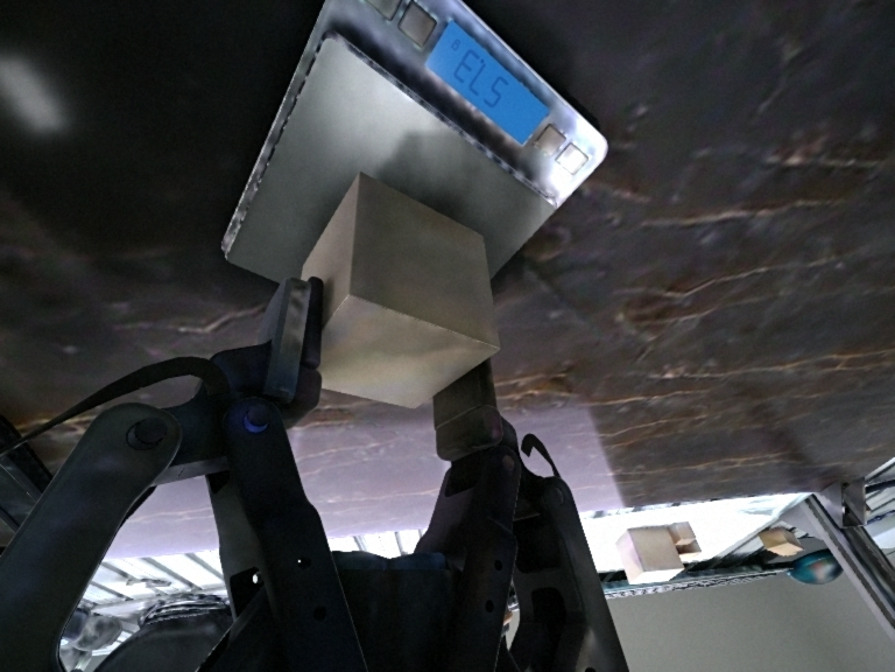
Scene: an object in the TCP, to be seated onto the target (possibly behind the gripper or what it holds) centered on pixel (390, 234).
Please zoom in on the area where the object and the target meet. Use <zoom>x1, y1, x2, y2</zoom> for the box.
<zoom>80, 0, 590, 510</zoom>
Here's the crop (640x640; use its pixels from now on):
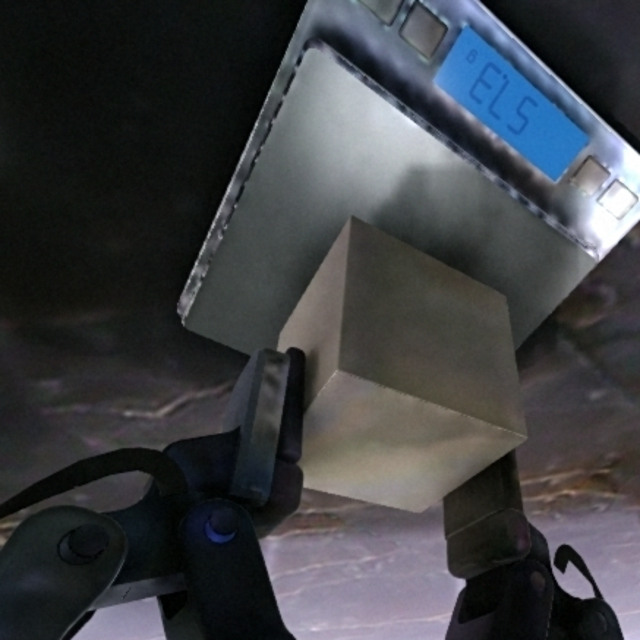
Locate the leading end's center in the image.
[390, 314]
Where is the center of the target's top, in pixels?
[390, 294]
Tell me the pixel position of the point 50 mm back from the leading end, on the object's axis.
[387, 458]
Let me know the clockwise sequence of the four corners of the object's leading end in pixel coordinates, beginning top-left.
[351, 213], [506, 295], [417, 384], [279, 333]
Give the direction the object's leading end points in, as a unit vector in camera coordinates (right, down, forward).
[-0.06, -0.83, 0.55]
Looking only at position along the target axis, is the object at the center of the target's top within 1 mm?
no
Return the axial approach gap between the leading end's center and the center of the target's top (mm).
12 mm
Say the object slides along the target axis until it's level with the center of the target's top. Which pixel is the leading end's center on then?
[390, 294]
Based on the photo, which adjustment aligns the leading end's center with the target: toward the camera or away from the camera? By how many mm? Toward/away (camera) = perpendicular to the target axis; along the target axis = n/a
0 mm
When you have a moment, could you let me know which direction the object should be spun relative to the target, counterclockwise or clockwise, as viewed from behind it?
Clockwise
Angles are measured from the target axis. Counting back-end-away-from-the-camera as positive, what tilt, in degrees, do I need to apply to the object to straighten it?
-11 degrees
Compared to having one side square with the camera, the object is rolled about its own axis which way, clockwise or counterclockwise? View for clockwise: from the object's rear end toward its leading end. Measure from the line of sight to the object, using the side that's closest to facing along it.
clockwise
